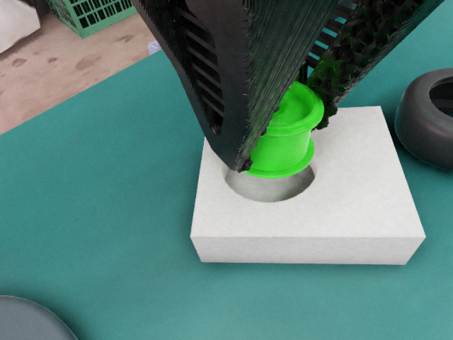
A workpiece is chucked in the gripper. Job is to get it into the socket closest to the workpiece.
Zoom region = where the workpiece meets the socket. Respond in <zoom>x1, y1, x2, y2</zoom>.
<zoom>160, 60, 370, 270</zoom>
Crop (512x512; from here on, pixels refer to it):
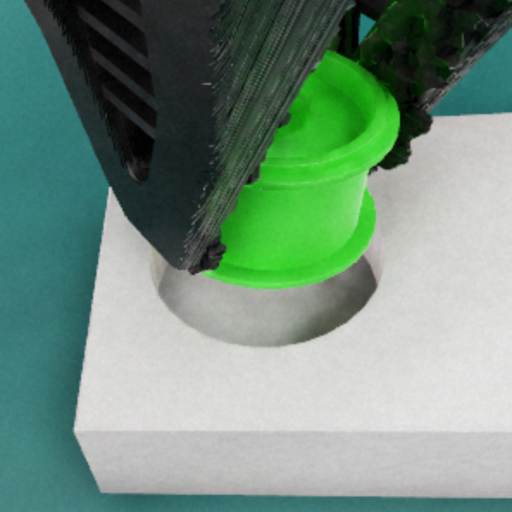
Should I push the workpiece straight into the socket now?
Not yet. Tilt the workpiece's tail end 6° to the left and 6° nearer to the camera, pivoting on its bottom. Then push it straight in.
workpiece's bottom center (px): (261, 215)
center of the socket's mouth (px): (264, 248)
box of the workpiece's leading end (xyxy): [152, 149, 371, 296]
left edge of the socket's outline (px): (148, 253)
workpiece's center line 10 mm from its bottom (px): (266, 164)
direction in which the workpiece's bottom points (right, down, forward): [0.01, 0.70, 0.71]
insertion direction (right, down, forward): [0.12, 0.62, 0.77]
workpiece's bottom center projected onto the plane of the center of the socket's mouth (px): (262, 248)
